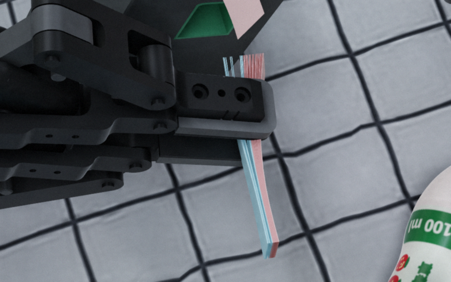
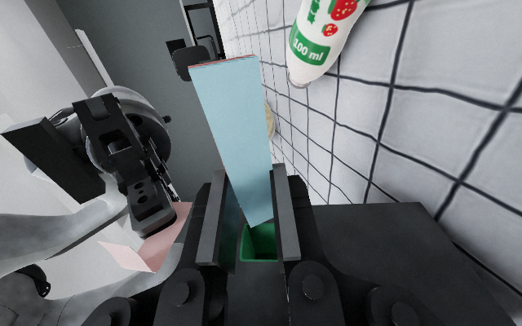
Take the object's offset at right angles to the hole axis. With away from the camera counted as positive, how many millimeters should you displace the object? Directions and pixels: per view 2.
-6.9 mm

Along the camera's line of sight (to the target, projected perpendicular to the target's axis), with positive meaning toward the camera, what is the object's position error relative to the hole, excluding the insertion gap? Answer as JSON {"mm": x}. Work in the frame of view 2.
{"mm": -6.9}

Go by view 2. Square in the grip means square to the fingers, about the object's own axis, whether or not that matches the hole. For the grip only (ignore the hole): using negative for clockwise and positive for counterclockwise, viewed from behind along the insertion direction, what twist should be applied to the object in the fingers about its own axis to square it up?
-22.1°

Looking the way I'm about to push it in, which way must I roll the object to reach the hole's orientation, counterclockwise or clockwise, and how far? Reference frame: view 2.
Clockwise, 26.3°.

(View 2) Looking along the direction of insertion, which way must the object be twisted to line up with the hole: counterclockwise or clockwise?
clockwise

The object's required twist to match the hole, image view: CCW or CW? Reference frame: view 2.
CW

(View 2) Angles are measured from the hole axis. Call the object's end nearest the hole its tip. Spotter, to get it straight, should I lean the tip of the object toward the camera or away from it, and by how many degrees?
Toward the camera, 9.1°

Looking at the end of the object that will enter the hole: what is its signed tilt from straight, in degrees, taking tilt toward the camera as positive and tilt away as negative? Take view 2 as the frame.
-9.1°

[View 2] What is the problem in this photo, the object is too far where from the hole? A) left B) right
B
